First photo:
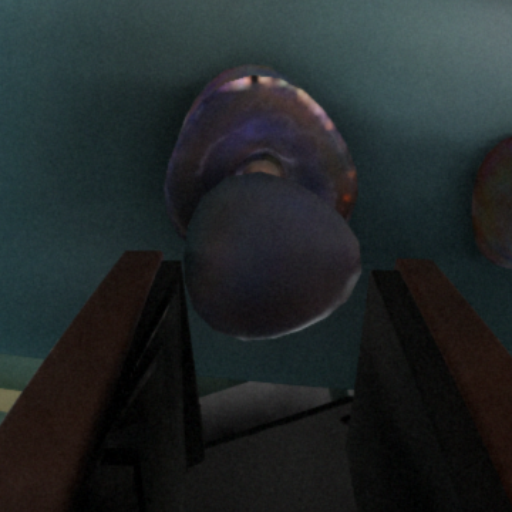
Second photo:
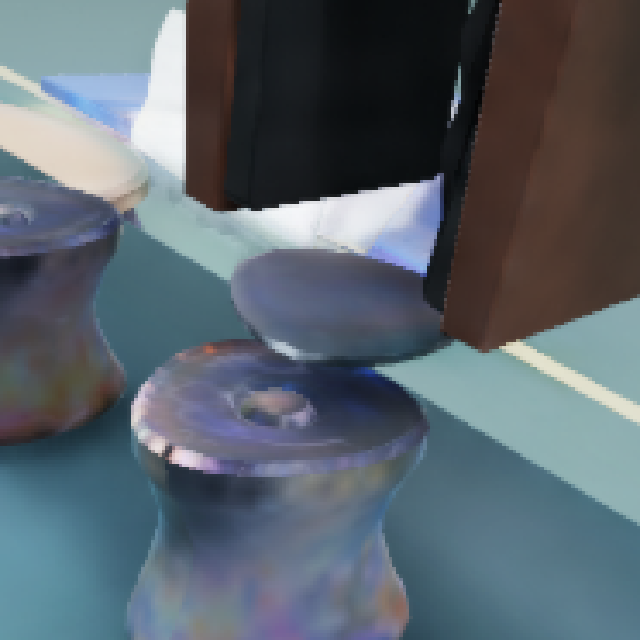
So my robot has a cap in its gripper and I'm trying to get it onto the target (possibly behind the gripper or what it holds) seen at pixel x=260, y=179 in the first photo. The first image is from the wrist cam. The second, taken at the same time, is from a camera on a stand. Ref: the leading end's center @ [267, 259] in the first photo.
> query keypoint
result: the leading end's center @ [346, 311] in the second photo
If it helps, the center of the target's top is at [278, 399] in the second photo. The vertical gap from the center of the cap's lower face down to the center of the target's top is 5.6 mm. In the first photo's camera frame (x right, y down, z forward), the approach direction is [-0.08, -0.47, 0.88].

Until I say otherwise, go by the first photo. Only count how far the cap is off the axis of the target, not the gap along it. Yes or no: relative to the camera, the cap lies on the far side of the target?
Yes

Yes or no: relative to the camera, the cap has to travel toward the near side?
Yes

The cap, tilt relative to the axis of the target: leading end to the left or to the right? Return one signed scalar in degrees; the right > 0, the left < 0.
2.7

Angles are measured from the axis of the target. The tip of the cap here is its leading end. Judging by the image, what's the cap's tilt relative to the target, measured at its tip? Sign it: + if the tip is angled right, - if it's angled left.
2.7°

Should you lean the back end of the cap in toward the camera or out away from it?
away

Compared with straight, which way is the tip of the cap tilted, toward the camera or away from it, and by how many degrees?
Away from the camera, 1.6°
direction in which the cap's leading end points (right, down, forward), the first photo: [-0.03, -0.46, 0.89]
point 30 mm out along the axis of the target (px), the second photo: [303, 9]
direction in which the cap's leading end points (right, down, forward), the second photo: [-0.22, 0.84, 0.50]
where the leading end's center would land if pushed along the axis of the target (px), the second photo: [340, 371]
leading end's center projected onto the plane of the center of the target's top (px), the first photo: [264, 241]

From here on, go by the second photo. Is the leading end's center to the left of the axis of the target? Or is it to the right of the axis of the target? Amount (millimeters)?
5 mm right

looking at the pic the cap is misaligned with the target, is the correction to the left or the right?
to the left
